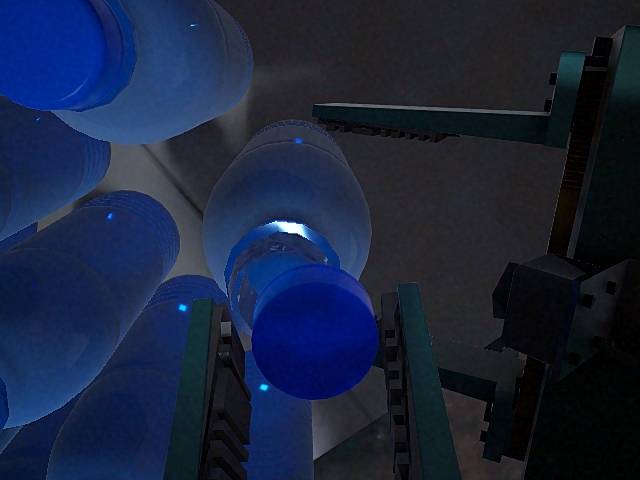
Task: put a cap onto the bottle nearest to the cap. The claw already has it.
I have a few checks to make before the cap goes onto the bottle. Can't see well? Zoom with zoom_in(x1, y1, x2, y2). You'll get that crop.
zoom_in(190, 170, 460, 440)
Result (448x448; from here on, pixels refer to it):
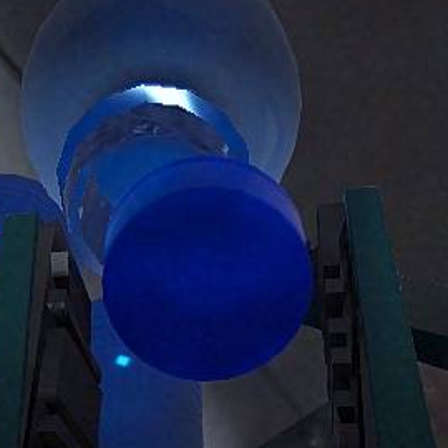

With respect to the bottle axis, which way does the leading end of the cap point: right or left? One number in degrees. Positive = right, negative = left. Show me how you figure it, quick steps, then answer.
Leading end at x=204, y=249
10 mm back along its center line: x=207, y=279
If it were straight, that would be at x=206, y=279
The difference has a component of 1.3 px right
At about 7.38 px/mm, that's 1.3 / 7.38 = 0.2 mm
Its tail end leans asin(0.2 / 10) = 1° that way, so its leading end points left
So: -1

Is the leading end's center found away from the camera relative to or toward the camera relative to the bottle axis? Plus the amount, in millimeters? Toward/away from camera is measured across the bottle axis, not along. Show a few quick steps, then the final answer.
Leading end at x=204, y=249, bottle at x=152, y=215
Gap along the axis ≈ 1.0 mm
Pushed straight on, it lands at x=204, y=246
Its miss has a component of 29.6 px away from the camera
Scale that way ≈ 6.37 px/mm
Offset = 29.6 / 6.37 = 4.6 mm
So: Away, 4.6 mm

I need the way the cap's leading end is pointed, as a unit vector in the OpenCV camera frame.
[-0.04, -0.28, 0.96]

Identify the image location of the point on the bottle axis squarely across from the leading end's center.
x=151, y=218

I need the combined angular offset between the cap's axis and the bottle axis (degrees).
1 degree
